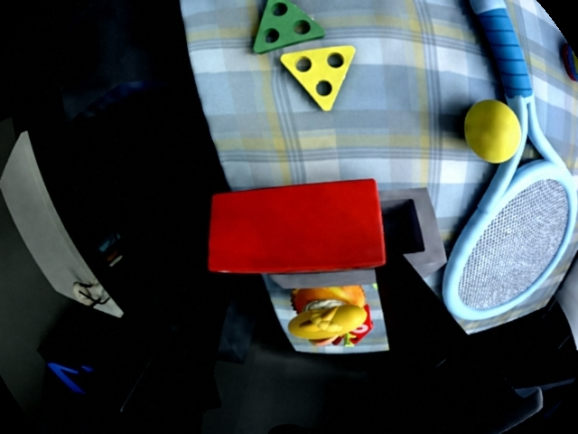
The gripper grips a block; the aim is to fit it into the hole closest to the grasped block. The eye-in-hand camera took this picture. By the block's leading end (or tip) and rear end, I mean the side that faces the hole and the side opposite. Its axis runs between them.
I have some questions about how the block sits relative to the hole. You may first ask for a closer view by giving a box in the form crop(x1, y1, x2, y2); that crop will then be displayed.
crop(120, 60, 480, 420)
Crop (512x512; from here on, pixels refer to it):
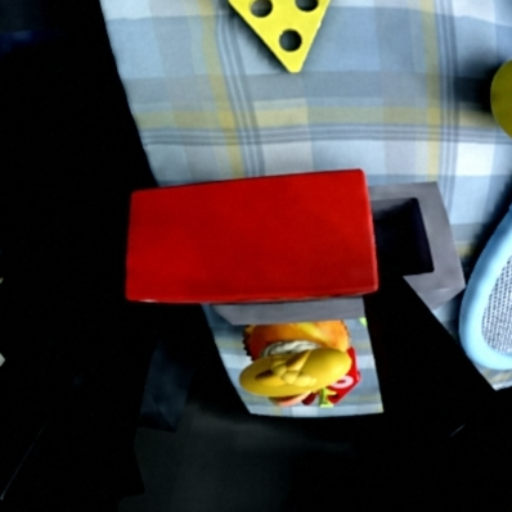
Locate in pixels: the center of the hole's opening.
(349, 239)
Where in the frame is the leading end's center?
(259, 256)
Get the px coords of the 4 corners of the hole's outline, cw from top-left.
(267, 209), (417, 196), (435, 272), (268, 286)
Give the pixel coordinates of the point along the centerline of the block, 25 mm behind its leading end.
(244, 239)
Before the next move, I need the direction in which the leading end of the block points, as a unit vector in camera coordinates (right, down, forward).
[0.20, 0.26, 0.95]
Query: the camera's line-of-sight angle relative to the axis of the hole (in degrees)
26°
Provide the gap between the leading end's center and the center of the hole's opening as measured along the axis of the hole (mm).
23.8 mm
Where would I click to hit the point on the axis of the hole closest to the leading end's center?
(354, 208)
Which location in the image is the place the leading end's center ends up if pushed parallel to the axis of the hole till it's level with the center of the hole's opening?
(270, 280)
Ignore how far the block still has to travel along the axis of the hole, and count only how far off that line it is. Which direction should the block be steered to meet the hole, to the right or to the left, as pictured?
It should be steered to the right.
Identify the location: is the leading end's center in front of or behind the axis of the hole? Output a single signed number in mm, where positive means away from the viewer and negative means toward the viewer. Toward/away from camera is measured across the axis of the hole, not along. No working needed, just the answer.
-14.0
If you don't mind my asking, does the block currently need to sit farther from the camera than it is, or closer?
farther
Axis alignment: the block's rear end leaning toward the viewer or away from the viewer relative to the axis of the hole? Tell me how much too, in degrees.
toward, 14°
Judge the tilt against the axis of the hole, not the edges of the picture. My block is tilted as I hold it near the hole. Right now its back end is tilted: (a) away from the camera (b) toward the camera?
b
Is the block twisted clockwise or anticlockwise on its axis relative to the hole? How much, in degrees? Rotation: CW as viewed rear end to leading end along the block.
0°
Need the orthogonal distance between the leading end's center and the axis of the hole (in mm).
34.6 mm
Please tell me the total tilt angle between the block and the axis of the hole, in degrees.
14°
